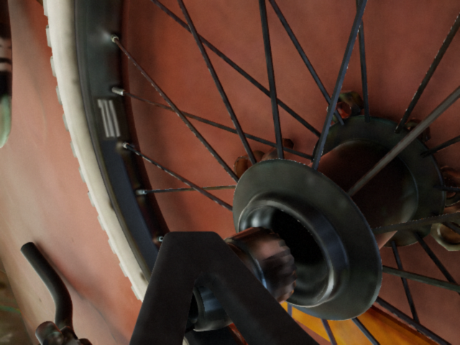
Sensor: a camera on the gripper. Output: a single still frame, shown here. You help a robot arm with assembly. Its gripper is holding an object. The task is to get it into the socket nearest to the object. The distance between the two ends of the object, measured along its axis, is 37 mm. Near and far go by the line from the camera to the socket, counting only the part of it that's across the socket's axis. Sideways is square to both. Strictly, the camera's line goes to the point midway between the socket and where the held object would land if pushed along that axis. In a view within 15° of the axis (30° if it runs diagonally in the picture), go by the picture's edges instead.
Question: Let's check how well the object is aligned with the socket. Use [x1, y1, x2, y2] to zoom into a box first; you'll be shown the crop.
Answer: [120, 105, 360, 345]
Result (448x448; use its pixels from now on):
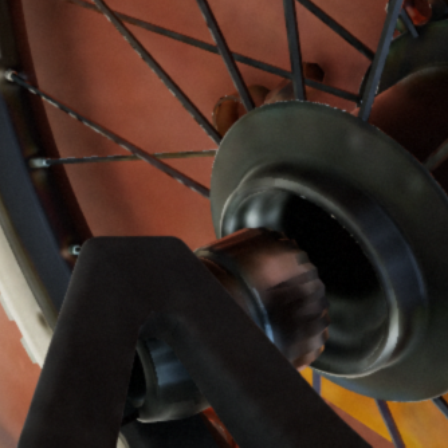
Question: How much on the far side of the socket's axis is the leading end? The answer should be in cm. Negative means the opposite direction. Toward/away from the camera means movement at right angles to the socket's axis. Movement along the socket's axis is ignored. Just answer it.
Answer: -0.33
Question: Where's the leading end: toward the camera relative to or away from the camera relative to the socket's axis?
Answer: Toward
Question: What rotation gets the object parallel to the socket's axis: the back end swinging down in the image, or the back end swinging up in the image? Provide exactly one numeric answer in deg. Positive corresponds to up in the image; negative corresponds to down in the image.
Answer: -12
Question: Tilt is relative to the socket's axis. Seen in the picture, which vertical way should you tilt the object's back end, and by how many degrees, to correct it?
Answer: Down, 12°
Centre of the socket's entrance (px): (298, 281)
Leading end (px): (285, 292)
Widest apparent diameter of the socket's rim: 204 px
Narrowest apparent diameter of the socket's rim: 123 px
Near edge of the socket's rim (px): (351, 239)
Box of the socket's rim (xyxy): [225, 190, 384, 369]
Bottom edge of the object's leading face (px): (320, 356)
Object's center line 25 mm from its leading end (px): (157, 348)
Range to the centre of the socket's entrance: 13.7 cm
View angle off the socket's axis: 52 degrees
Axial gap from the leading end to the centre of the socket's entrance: 0.61 cm
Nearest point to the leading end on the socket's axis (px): (275, 299)
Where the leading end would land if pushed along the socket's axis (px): (307, 274)
